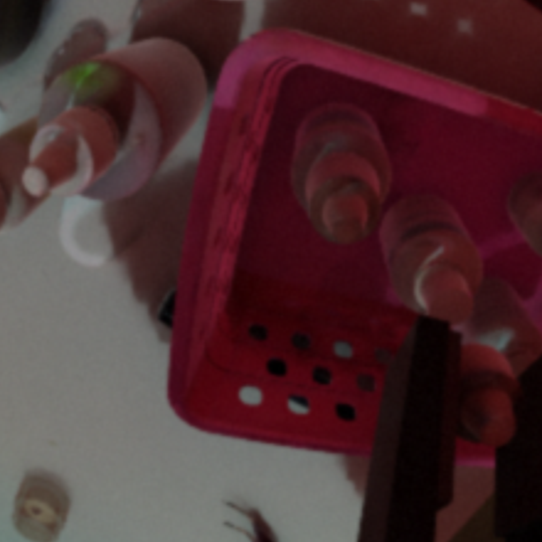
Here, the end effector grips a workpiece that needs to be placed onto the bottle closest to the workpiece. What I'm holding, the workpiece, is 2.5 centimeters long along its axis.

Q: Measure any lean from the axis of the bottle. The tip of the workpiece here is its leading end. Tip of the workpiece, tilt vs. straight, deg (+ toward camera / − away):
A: -16°
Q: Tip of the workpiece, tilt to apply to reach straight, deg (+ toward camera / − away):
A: 16°
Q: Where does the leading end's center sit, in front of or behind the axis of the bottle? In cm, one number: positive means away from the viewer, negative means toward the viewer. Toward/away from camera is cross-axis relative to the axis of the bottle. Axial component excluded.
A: -0.25
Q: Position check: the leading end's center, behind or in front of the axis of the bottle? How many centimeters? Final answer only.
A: in front, 0.25 cm
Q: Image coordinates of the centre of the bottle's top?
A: (451, 308)
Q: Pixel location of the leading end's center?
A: (470, 380)
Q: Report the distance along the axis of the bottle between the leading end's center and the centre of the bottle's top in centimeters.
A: 3.42 cm
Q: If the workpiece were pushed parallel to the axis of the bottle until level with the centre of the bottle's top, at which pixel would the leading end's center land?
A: (440, 304)
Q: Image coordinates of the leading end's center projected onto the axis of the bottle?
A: (483, 383)
